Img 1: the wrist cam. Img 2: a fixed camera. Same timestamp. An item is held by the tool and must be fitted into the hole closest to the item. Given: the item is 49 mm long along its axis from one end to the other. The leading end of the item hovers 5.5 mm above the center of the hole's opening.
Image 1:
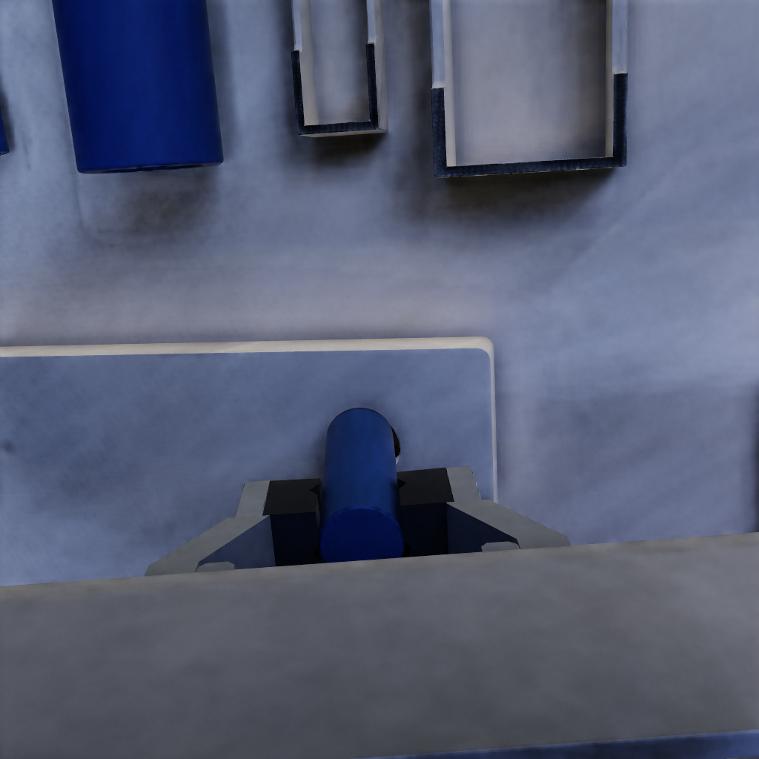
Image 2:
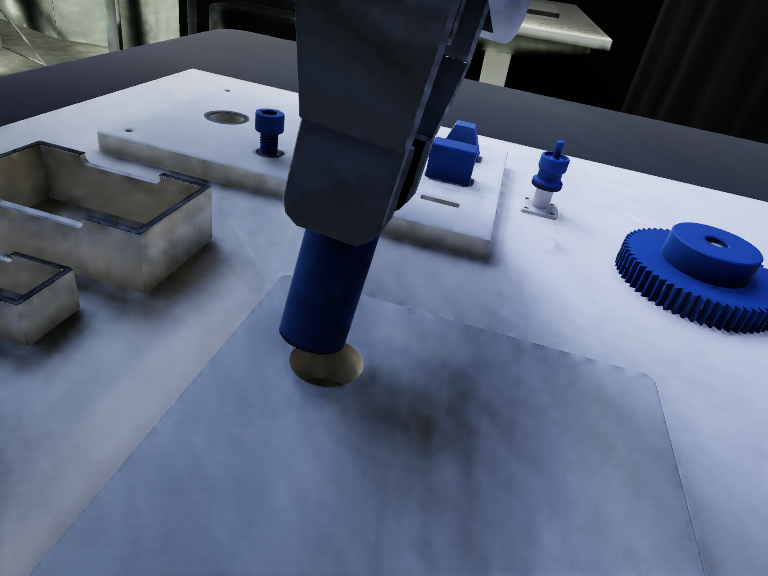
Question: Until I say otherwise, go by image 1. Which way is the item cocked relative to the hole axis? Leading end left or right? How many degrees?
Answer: Left, 12.2 deg
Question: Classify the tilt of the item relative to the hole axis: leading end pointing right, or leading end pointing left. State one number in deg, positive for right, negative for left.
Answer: -12.2
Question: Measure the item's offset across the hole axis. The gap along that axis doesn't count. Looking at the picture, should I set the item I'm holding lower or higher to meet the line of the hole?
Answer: lower
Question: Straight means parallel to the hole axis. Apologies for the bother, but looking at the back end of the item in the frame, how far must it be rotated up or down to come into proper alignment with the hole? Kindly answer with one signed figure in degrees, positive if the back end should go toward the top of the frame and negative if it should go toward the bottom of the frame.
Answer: +5.1°
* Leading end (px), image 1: (359, 438)
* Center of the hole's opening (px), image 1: (364, 448)
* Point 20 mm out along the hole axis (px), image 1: (346, 476)
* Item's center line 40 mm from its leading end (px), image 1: (360, 520)
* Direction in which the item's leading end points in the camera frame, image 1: [-0.03, -0.32, 0.95]
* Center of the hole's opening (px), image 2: (326, 360)
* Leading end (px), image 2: (311, 337)
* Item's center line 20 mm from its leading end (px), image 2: (334, 259)
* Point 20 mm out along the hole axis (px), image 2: (335, 291)
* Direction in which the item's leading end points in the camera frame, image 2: [-0.30, 0.88, 0.37]
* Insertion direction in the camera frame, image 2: [-0.16, 0.83, 0.54]
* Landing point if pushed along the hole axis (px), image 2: (309, 355)
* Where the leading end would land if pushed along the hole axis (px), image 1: (364, 431)
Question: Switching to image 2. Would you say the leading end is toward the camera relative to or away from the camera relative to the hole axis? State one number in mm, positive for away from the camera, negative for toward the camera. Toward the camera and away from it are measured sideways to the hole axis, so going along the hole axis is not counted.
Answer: 1
